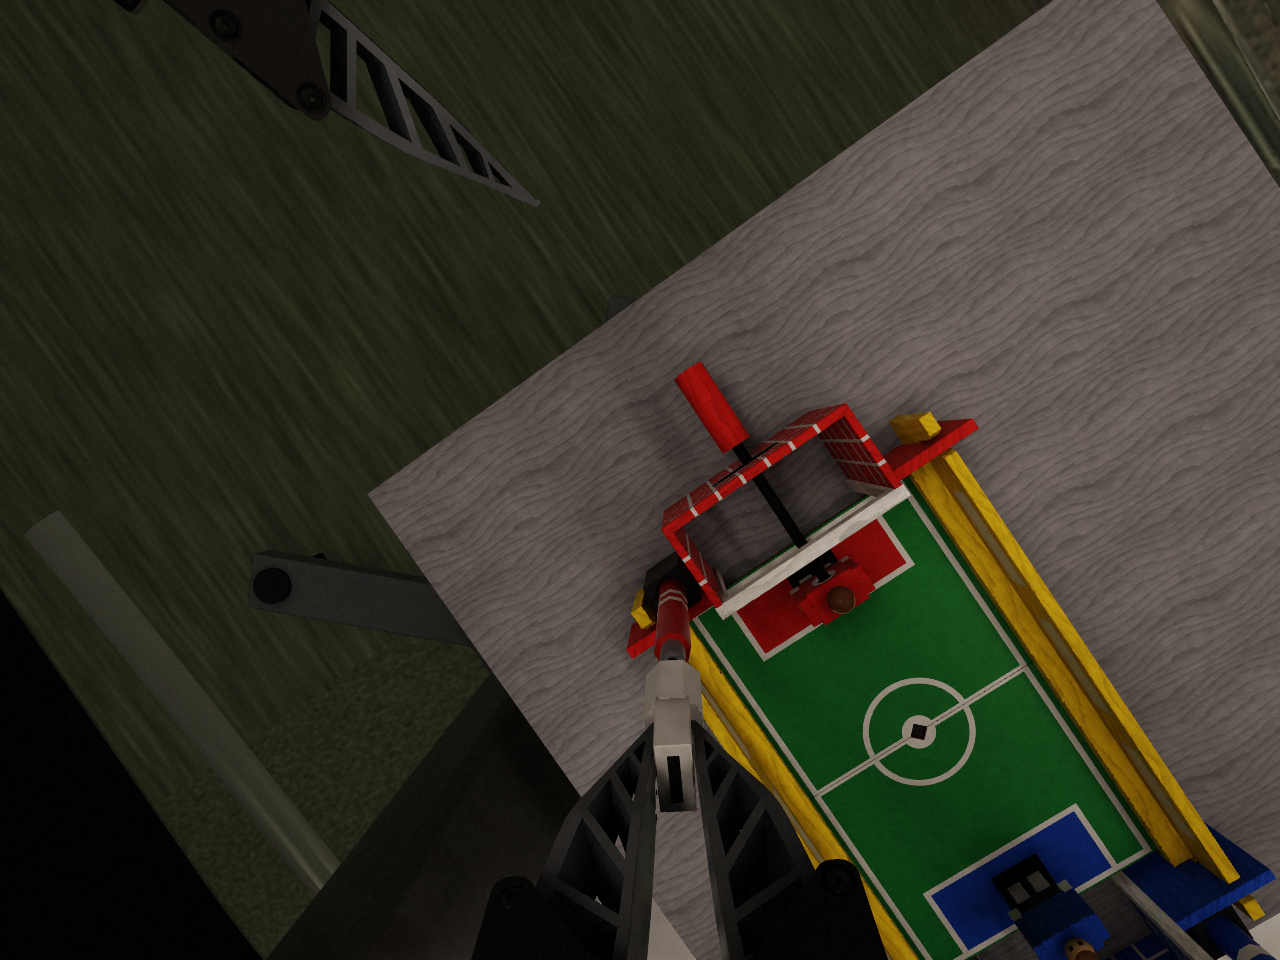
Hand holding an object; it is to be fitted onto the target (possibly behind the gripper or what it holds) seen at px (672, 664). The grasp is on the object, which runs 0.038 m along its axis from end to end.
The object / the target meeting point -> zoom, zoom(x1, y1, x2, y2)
zoom(600, 610, 760, 770)
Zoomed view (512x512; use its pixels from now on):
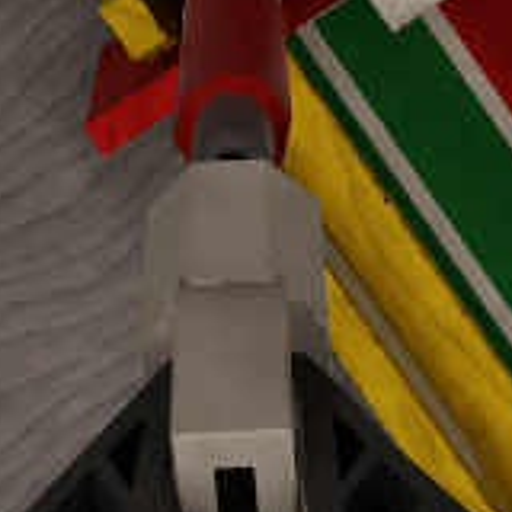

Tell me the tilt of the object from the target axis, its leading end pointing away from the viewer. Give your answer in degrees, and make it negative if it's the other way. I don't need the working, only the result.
-14.2

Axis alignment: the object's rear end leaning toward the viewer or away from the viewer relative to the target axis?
Away
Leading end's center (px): (235, 232)
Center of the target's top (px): (233, 173)
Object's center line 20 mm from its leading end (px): (238, 379)
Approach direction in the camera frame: [0.05, -0.06, 1.00]
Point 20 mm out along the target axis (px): (233, 252)
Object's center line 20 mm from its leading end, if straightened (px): (235, 325)
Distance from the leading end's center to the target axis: 1 mm
